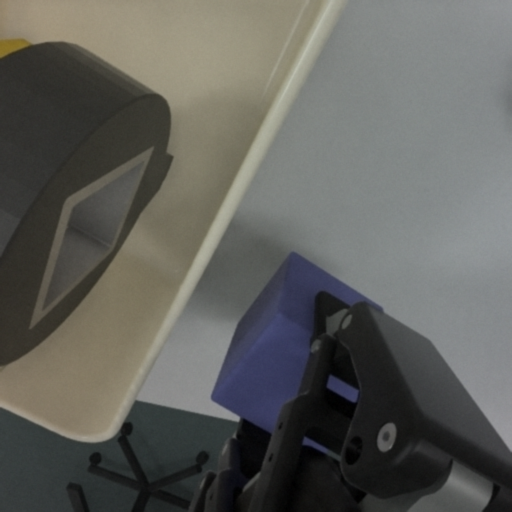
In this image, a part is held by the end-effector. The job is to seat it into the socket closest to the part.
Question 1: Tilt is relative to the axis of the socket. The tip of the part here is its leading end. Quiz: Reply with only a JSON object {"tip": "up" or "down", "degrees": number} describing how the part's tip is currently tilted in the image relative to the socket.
{"tip": "up", "degrees": 2}

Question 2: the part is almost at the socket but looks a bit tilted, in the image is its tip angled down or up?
its tip is angled up.

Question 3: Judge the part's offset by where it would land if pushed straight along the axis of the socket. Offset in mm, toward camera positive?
2.5 mm
